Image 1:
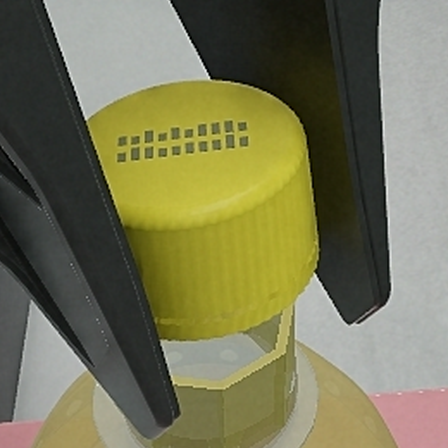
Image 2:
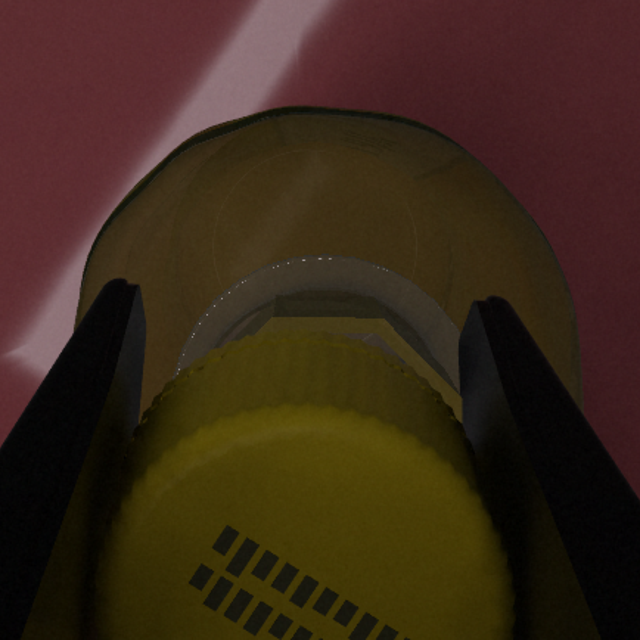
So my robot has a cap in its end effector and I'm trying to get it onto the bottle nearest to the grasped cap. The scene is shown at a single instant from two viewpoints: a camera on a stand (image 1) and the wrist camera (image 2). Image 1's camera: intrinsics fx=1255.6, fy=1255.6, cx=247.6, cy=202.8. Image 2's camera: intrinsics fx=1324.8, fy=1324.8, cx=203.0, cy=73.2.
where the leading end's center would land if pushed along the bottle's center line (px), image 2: [299, 485]
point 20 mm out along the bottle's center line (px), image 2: [332, 513]
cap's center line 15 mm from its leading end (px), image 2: [301, 588]
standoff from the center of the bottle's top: 0.7 cm
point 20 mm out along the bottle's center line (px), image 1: [194, 209]
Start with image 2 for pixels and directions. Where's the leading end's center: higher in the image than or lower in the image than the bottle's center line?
lower
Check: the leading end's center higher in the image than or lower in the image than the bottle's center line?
lower
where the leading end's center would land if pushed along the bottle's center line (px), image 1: [203, 292]
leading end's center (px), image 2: [299, 505]
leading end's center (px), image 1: [201, 259]
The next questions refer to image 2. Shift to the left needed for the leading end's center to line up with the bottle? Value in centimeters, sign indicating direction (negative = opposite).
-0.3
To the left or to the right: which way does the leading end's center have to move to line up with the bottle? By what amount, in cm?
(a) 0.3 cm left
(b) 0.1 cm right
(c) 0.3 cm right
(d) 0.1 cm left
c
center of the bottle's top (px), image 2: [327, 451]
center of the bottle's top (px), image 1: [201, 314]
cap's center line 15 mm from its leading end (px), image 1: [186, 170]
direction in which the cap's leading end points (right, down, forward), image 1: [0.11, 0.79, 0.61]
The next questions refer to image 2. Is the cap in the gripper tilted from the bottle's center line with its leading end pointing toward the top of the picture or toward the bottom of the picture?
up
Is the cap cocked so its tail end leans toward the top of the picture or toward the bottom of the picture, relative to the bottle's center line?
down
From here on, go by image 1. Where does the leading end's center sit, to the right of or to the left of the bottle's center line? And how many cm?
0.0 cm
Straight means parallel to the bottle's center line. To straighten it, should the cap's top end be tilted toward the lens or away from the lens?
Toward the lens, 6 degrees.
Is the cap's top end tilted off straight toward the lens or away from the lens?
Away from the lens, 6 degrees.
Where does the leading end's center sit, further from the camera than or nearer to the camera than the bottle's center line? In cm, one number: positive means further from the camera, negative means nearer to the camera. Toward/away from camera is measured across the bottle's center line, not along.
0.4
